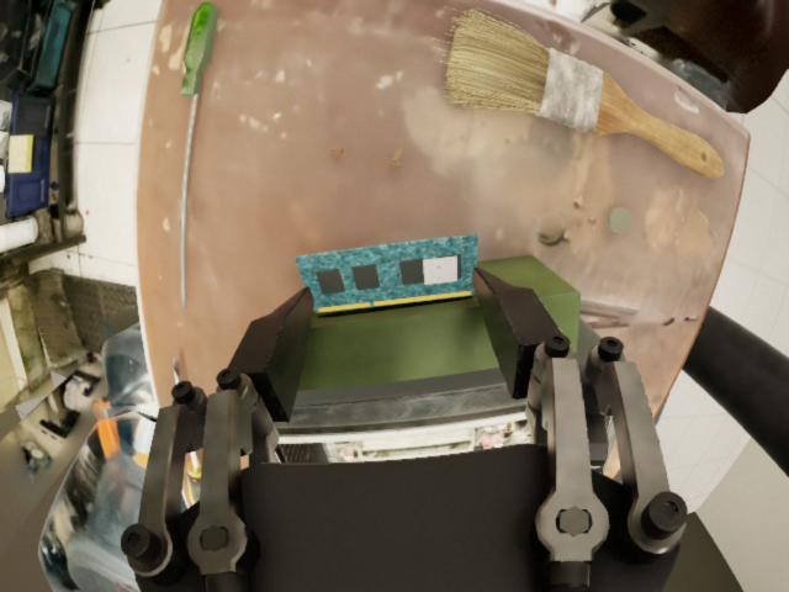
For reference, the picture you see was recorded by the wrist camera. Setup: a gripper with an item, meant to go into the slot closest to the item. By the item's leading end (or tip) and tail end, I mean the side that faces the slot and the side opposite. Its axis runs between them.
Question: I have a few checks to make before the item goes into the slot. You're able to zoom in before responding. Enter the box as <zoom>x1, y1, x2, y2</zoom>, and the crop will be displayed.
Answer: <zoom>260, 120, 530, 390</zoom>
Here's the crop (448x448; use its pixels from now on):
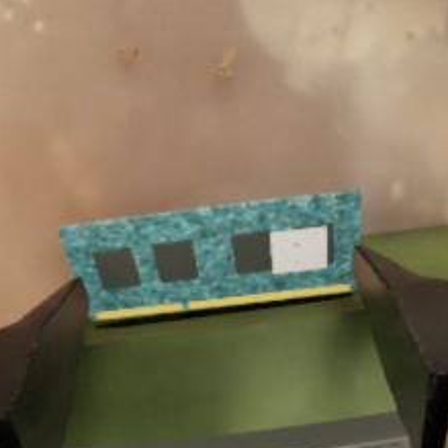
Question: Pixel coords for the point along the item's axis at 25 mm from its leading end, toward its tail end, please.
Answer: [209, 226]
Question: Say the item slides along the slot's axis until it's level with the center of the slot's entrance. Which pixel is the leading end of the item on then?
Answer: [223, 311]
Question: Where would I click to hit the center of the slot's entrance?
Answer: [227, 310]
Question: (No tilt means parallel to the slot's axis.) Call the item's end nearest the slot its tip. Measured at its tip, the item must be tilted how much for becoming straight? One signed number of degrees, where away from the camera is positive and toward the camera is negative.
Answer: -23°
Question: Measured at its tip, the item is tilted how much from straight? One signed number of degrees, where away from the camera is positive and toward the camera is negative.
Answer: +23°
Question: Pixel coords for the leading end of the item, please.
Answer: [222, 305]
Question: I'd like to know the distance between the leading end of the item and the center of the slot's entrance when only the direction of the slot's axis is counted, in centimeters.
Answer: 0.17 cm
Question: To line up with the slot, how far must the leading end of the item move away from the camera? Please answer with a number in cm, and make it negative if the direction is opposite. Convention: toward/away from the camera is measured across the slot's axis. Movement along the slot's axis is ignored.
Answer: 0.03
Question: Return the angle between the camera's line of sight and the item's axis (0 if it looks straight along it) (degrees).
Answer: 45°
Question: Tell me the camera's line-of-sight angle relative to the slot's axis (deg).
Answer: 67°
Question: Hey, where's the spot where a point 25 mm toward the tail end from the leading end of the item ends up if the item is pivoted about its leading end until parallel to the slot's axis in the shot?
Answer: [207, 208]
